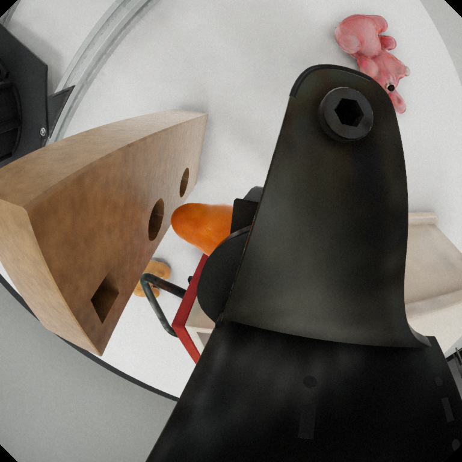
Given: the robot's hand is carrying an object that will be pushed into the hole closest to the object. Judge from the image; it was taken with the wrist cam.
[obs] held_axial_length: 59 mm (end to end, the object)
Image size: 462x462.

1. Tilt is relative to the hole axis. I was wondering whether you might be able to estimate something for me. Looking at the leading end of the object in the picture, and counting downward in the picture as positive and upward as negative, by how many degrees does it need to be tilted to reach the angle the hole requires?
+5°
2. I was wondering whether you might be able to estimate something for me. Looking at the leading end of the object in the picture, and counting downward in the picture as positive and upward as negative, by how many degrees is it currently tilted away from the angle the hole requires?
-5°
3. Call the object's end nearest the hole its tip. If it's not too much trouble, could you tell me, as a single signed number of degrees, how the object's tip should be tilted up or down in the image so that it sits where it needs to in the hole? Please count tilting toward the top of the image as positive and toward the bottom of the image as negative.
-5°
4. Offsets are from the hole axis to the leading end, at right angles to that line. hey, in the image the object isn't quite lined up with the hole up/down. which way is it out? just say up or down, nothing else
up
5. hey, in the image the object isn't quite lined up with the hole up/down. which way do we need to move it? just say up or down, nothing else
down
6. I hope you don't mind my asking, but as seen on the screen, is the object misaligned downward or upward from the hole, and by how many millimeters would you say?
Upward, 3.2 mm
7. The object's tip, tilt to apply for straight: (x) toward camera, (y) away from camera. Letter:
x
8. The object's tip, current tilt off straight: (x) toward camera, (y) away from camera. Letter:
y
